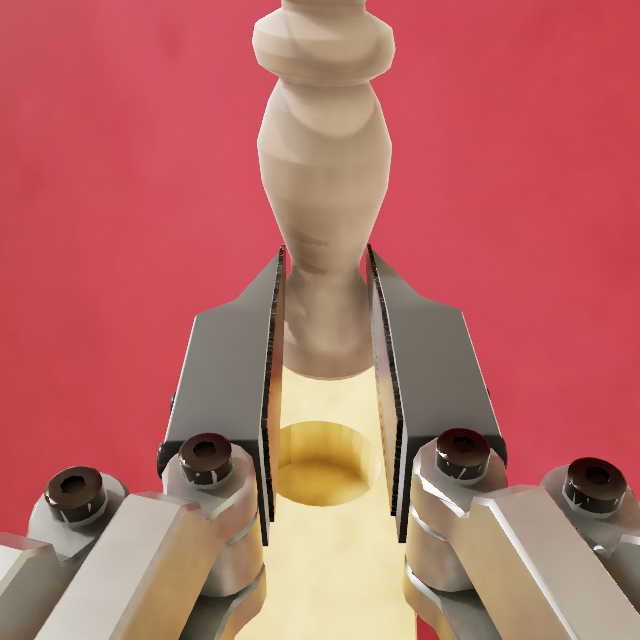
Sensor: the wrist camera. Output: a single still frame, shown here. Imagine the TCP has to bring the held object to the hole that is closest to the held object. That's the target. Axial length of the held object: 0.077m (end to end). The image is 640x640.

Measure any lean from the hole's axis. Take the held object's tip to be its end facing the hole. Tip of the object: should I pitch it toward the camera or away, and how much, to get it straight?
Away, 2°
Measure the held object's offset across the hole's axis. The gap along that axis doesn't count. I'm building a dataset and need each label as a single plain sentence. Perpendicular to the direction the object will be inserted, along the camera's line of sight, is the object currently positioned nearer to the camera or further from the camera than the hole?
It is positioned further from the camera.
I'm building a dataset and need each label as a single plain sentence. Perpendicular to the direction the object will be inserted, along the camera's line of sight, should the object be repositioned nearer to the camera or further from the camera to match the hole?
It should be repositioned nearer to the camera.
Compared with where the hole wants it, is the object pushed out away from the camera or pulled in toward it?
Pushed out
